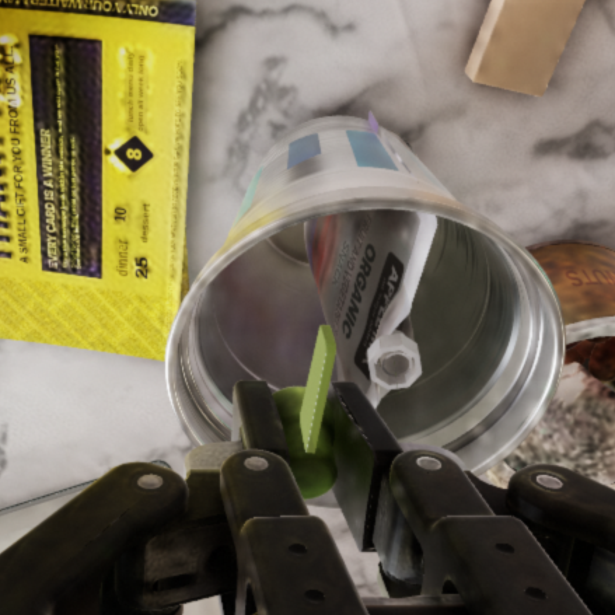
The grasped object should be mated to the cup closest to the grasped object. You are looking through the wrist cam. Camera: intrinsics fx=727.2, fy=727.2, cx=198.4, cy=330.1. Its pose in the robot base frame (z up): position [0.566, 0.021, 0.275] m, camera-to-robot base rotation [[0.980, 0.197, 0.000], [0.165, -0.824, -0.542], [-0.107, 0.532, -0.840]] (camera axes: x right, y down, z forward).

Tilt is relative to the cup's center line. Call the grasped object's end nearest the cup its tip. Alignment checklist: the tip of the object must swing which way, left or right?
right
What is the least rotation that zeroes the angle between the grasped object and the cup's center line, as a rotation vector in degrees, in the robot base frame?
[0, -6, 0]
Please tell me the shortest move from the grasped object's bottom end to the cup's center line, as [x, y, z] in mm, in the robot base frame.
[16.2, -0.1, 0.0]
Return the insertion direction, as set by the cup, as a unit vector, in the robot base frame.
[0.00, 0.00, -1.00]
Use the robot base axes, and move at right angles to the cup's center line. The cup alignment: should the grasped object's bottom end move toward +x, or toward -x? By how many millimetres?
16 mm +x
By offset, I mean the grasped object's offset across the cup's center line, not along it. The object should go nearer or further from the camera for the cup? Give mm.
Further, 5 mm.
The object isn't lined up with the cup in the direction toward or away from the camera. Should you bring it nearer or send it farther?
Farther
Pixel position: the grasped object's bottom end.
[294, 412]
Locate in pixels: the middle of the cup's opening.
[356, 378]
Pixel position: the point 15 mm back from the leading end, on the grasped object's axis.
[302, 456]
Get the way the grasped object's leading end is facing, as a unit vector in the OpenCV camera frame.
[0.00, -0.54, 0.84]
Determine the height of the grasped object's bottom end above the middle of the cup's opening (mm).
19
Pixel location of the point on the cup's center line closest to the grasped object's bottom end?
[362, 426]
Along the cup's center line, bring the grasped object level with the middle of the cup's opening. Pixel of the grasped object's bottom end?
[294, 365]
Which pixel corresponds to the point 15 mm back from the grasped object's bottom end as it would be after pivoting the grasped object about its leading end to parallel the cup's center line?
[294, 455]
